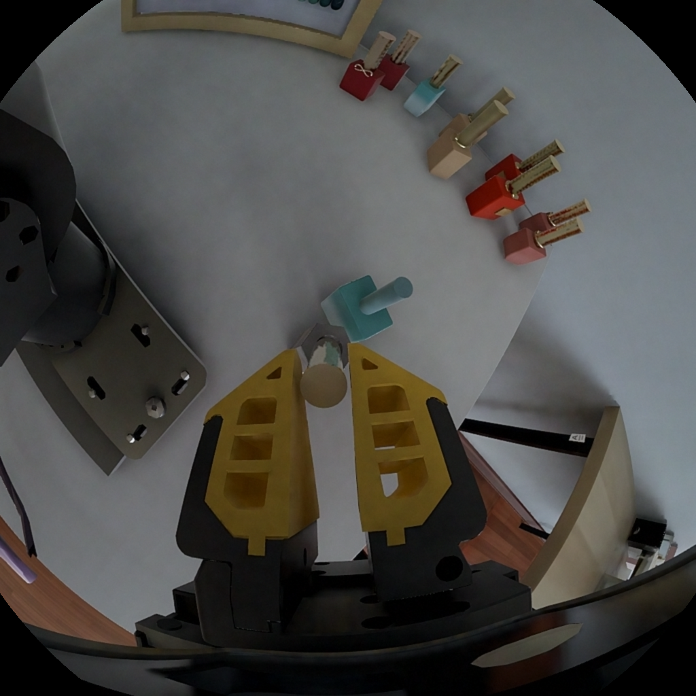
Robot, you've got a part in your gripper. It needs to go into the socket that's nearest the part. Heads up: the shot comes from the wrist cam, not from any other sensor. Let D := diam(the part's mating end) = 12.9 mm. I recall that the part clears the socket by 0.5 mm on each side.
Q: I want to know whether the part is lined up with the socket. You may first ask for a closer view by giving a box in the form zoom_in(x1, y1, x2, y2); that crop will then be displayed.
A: zoom_in(280, 290, 420, 430)
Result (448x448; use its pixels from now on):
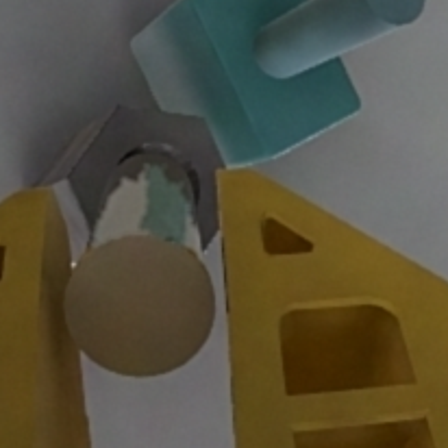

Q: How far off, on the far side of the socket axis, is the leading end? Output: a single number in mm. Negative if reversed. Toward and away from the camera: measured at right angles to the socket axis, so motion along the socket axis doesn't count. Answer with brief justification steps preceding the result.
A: Leading end at (148,196), socket at (156,188)
Gap along the axis ≈ 6.1 mm
Pushed straight in, it lands at (137,199)
Its miss has a component of 20.6 px nearer to the camera
Scale that way ≈ 6.47 px/mm
Offset = 20.6 / 6.47 = 3.2 mm
=> -3.2

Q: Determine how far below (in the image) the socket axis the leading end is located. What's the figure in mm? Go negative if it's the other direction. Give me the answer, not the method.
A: 0.8

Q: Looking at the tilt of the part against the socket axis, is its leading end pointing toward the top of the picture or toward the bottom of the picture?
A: up

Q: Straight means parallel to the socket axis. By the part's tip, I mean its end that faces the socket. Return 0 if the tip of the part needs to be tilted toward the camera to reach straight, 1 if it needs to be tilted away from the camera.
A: 0

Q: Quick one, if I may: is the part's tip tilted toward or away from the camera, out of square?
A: Away
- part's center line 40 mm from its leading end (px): (140,291)
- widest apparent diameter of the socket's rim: 93 px
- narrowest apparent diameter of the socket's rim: 88 px
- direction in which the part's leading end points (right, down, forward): [-0.05, -0.23, 0.97]
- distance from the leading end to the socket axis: 3.3 mm
